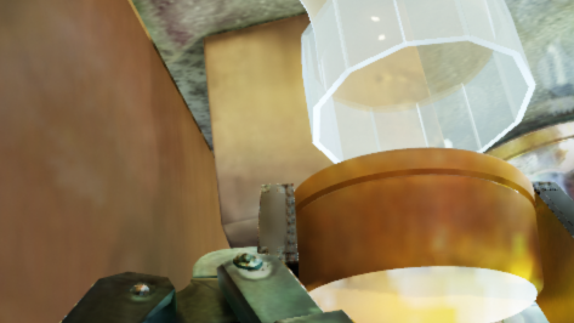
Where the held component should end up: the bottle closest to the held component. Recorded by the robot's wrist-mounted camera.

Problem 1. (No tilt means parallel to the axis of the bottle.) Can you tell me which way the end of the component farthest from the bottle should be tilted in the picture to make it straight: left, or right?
Right
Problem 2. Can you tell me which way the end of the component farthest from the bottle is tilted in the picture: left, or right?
Left
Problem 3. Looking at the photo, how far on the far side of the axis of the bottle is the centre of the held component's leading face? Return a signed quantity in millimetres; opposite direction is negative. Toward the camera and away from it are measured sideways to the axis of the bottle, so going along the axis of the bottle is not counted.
+14.0
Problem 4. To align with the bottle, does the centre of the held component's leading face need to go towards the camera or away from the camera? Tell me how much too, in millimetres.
14.0 mm towards
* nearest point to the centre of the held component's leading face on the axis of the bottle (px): (433, 164)
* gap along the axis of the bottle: 12.5 mm
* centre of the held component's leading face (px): (406, 204)
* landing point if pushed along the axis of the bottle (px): (396, 158)
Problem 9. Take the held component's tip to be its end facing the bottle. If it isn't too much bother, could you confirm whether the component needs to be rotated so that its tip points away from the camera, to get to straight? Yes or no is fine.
Yes
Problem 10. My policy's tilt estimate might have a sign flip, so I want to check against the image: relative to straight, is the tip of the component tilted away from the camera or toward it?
The tip is tilted toward the camera.
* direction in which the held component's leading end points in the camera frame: [-0.01, -0.91, 0.42]
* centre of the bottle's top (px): (421, 115)
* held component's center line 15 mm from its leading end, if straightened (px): (420, 264)
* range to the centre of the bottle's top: 16.1 cm
